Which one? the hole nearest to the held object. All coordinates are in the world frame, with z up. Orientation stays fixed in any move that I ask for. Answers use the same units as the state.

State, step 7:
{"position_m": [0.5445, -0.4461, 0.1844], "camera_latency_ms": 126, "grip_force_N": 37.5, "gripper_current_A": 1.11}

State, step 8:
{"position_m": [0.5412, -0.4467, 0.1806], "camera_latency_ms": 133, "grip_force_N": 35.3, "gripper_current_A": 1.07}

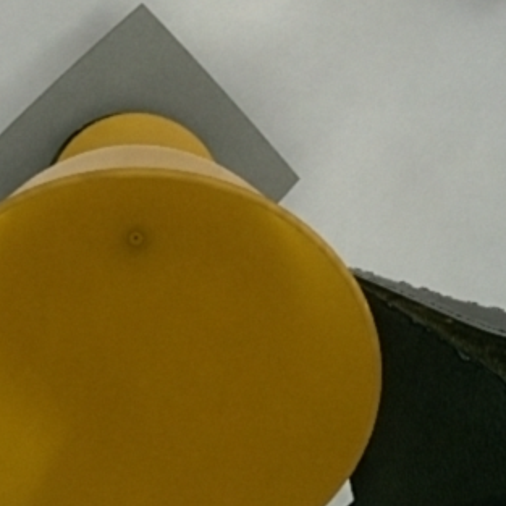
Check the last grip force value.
35.3 N
